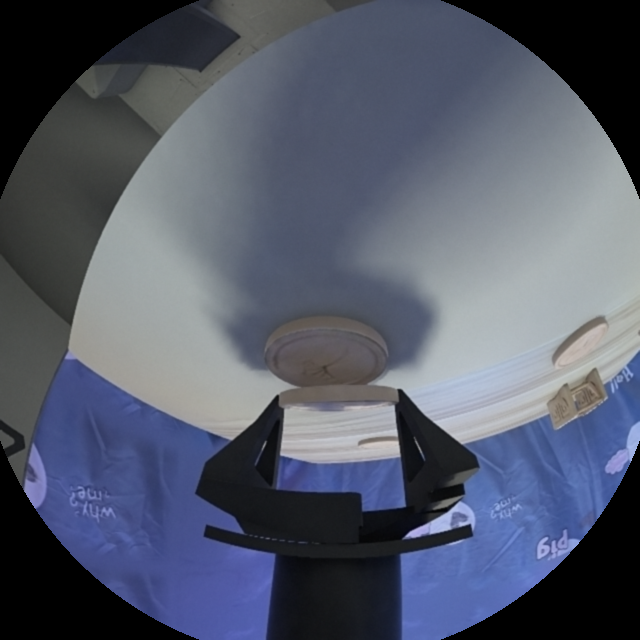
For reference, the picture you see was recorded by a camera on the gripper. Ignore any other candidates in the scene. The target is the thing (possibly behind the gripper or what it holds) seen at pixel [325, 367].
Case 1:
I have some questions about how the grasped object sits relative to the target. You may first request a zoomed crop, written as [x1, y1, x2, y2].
[210, 210, 460, 460]
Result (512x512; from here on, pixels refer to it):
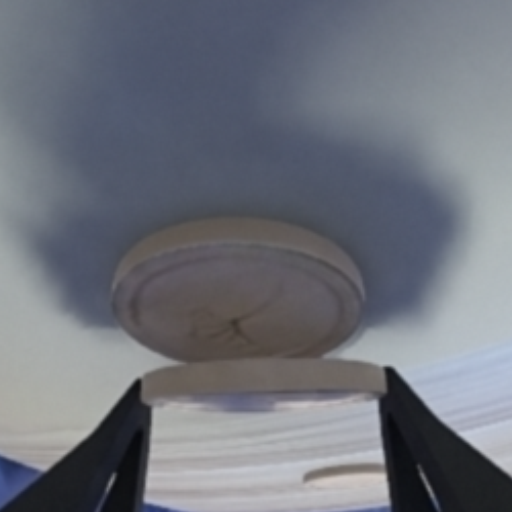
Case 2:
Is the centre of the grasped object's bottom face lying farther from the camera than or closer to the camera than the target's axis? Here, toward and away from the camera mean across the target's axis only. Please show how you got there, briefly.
Leading end at [263, 378], target at [237, 321]
Gap along the axis ≈ 11.7 mm
Pushed straight on, it lands at [263, 347]
Its miss has a component of 25.1 px farther from the camera
Scale that way ≈ 1.42 px/mm
Offset = 25.1 / 1.42 = 17.7 mm
=> farther
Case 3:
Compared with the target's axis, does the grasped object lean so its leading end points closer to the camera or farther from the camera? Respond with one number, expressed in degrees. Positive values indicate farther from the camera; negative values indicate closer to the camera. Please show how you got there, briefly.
If it were straight, the grasped object would be seen about 68° from end-on
It's seen about 82° from end-on
Its rear end leans 82 - 68 = 14° farther from the camera, so its leading end points closer to the camera
=> -14
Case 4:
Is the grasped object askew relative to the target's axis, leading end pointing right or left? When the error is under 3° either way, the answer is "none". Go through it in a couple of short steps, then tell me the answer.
Leading end at [263, 378]
10 mm back along its center line: [264, 408]
If it were straight, that would be at [263, 407]
The difference has a component of 1.1 px right
At about 3.12 px/mm, that's 1.1 / 3.12 = 0.4 mm
Its rear end leans asin(0.4 / 10) = 2° that way, so its leading end points left
=> none
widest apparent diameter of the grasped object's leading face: 242 px
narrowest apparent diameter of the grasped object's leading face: 34 px
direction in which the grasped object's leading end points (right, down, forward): [0.00, -0.90, 0.44]
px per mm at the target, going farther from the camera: 1.6
